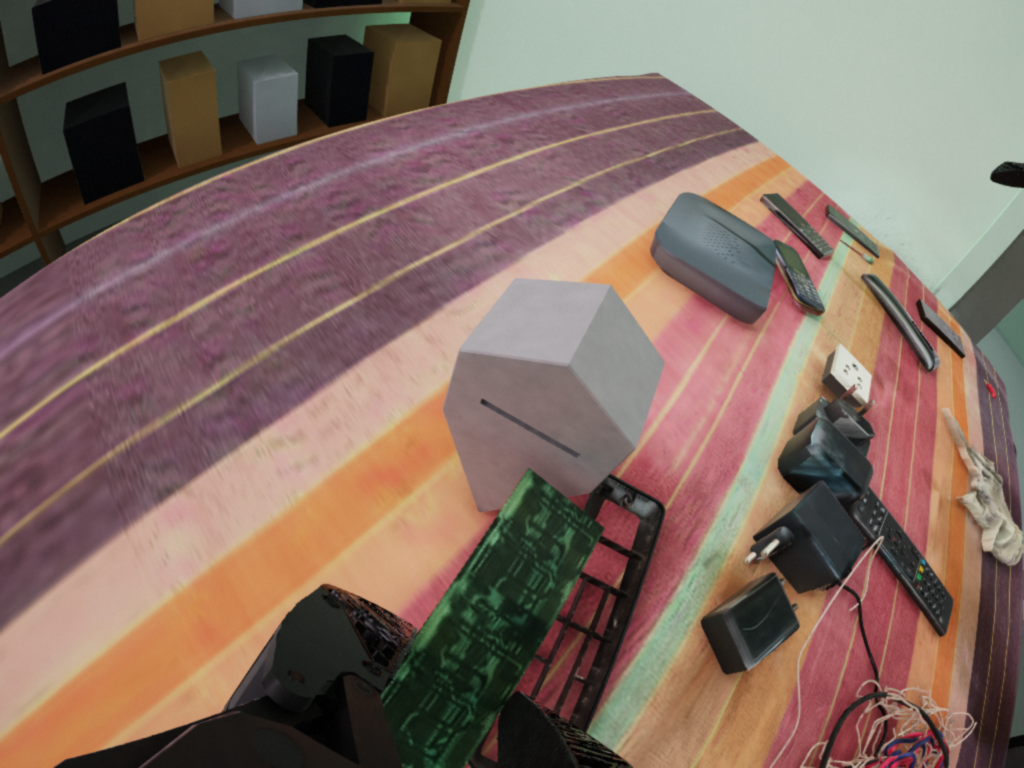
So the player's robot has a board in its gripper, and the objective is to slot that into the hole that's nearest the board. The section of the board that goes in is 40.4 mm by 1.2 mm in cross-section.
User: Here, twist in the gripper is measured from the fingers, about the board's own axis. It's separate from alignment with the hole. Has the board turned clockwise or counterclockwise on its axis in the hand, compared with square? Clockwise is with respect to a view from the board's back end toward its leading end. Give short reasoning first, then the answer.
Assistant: Across its leading end, its midline runs from [528, 467] to [604, 527]
Square in the fingers, that would run from [525, 469] to [608, 526]
So it's rolled about 9° clockwise
Answer: Clockwise

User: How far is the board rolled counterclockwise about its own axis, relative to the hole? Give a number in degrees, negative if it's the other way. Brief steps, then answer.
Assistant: Across its leading end, its midline runs from [528, 467] to [604, 527]
Matched to the hole, that would run from [524, 471] to [609, 525]
So it's rolled about 13° clockwise
Answer: -13

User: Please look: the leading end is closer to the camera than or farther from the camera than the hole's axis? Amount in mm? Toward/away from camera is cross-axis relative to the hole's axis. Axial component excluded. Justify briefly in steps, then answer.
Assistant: Leading end at [567, 498], hole at [530, 428]
Gap along the axis ≈ 10.0 mm
Pushed straight in, it lands at [576, 478]
Its miss has a component of 24.6 px farther from the camera
Scale that way ≈ 1.4 px/mm
Offset = 24.6 / 1.4 = 17.6 mm
Answer: Farther, 17.6 mm

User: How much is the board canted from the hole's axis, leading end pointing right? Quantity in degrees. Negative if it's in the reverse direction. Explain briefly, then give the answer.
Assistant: Leading end at [567, 498]
50 mm back along its center line: [502, 607]
If it were straight, that would be at [513, 611]
The difference has a component of 10.9 px left
At about 2.87 px/mm, that's 10.9 / 2.87 = 3.8 mm
Its back end leans asin(3.8 / 50) = 4° that way, so its leading end points right
Answer: 4

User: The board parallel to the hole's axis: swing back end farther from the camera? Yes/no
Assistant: No

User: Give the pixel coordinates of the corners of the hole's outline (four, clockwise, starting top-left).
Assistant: [481, 398], [580, 454], [577, 458], [479, 403]

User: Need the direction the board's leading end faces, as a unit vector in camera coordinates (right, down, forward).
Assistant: [0.50, -0.67, 0.56]
